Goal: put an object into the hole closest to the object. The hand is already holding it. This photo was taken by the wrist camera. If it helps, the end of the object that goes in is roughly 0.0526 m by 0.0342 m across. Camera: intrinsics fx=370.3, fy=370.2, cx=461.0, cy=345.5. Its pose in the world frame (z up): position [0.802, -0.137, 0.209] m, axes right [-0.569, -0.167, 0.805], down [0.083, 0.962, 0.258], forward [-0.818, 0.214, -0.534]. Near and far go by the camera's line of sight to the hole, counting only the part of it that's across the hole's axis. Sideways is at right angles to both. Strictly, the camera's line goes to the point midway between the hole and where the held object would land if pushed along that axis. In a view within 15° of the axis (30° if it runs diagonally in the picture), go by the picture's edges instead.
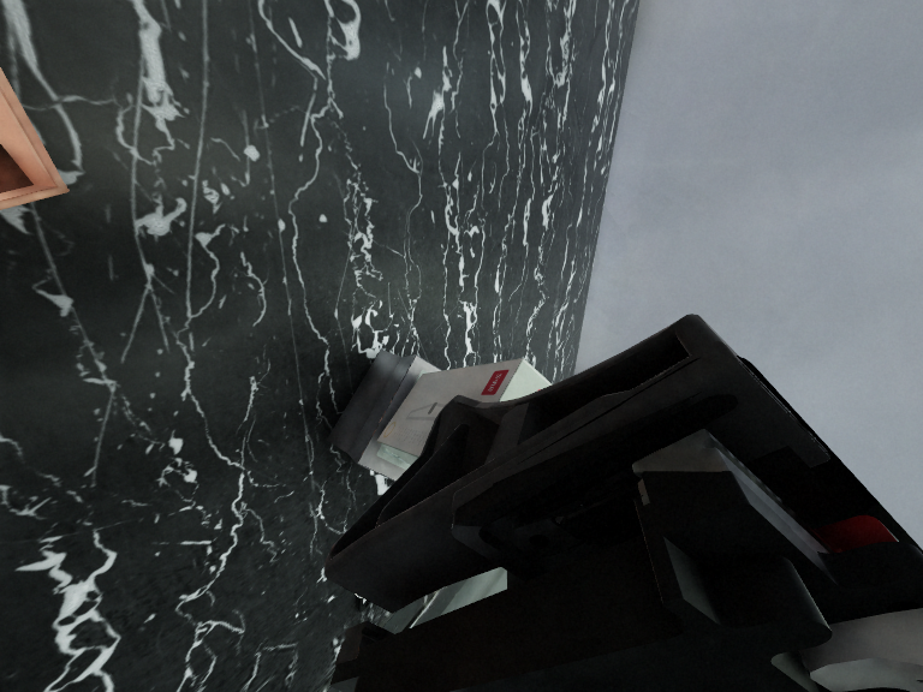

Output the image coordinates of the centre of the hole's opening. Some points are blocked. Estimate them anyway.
(426, 424)
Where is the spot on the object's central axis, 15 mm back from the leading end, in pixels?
(429, 422)
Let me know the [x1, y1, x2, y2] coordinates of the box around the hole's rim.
[382, 375, 465, 474]
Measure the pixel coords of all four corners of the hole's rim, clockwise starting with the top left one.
(422, 375), (465, 401), (429, 474), (382, 451)
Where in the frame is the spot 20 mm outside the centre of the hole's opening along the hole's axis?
(437, 428)
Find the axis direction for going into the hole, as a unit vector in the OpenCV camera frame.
[-0.43, 0.08, 0.90]
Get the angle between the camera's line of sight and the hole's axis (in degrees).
21 degrees
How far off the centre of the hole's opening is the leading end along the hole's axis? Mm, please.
5.7 mm
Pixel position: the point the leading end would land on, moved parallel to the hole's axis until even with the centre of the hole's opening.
(417, 419)
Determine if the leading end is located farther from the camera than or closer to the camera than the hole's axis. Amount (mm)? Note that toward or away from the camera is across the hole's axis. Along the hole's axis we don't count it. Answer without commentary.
Closer, 7.1 mm
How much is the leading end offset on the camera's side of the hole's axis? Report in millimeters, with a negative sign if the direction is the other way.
7.1
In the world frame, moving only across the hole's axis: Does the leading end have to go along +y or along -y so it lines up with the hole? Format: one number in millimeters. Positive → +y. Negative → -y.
3.3
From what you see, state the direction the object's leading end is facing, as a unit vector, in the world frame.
[-0.44, 0.38, -0.81]
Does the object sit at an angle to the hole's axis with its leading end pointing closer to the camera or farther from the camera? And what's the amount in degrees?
Closer, 2 degrees
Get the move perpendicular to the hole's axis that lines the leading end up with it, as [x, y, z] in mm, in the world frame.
[-4.8, 3.3, 4.3]
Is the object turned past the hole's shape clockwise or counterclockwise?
clockwise
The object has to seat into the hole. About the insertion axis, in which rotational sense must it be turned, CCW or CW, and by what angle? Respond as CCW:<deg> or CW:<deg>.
CCW:8
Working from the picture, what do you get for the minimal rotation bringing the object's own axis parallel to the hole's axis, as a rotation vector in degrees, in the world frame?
[-1, 2, 2]
